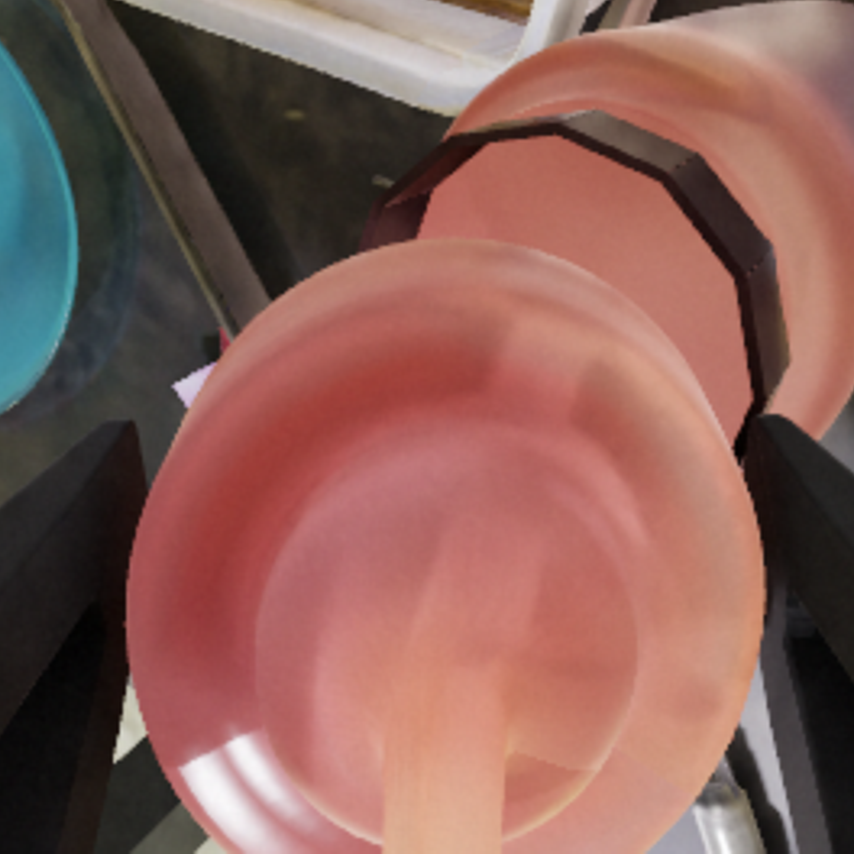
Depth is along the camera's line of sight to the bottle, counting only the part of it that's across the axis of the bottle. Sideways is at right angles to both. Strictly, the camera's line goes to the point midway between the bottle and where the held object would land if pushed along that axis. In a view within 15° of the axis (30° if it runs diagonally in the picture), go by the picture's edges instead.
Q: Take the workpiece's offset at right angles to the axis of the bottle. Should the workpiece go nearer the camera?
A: Yes
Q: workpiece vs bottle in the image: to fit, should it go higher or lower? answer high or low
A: high
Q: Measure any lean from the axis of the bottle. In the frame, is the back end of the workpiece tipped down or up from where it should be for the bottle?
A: down
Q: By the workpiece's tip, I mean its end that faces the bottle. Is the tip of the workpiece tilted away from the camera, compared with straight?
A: Yes
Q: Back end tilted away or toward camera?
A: toward
